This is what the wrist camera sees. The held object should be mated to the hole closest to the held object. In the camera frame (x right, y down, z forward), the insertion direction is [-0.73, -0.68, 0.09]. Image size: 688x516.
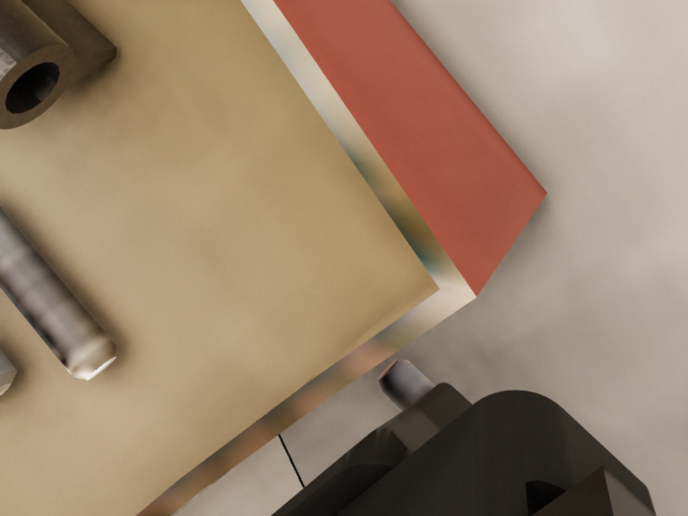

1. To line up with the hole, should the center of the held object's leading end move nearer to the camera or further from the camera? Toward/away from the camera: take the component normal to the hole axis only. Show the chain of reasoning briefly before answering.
Leading end at (388, 369), hole at (33, 88)
Gap along the axis ≈ 93.8 mm
Pushed straight in, it lands at (65, 62)
Its miss has a component of 4.1 px further from the camera
Scale that way ≈ 2.37 px/mm
Offset = 4.1 / 2.37 = 1.7 mm
=> Nearer
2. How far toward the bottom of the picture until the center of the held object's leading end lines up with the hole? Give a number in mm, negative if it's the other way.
8.5
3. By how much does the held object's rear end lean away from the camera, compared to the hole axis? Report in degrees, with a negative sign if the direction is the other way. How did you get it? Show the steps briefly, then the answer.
If it were straight, the held object would be seen about 92° from end-on
It's seen about 100° from end-on
Its rear end leans 100 - 92 = 8° further from the camera, so its leading end points nearer to the camera
=> 8
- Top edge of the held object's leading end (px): (401, 355)
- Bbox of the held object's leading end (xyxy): [374, 355, 401, 383]
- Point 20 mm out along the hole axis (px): (99, 152)
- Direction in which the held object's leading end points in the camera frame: [-0.72, -0.70, -0.03]
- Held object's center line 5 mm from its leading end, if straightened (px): (406, 386)
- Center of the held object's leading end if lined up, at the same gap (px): (359, 401)
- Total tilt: 7°
